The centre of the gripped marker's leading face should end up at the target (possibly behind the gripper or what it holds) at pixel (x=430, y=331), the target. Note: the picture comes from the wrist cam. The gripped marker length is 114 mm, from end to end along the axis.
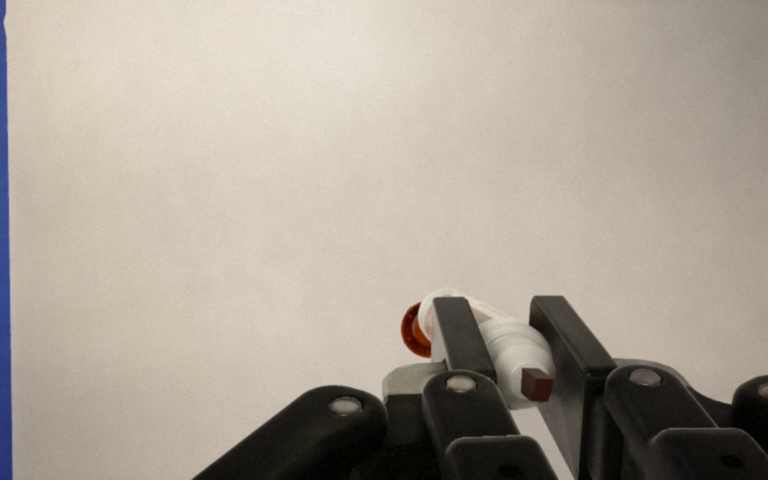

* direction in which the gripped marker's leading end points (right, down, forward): [-0.06, -0.01, 1.00]
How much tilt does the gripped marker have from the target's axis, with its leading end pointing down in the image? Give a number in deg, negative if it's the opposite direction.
-1
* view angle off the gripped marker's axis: 10 degrees
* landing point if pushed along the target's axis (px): (445, 315)
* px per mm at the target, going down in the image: 3.2
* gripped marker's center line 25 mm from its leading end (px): (459, 326)
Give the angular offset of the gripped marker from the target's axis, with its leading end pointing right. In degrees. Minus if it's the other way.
-4
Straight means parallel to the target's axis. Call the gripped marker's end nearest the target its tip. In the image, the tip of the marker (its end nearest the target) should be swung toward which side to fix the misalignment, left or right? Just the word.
right
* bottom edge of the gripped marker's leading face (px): (446, 345)
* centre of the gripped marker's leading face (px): (446, 316)
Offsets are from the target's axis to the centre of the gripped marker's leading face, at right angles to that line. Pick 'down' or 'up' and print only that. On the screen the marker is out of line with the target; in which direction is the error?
up
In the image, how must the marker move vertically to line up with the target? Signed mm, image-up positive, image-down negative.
-4.6 mm
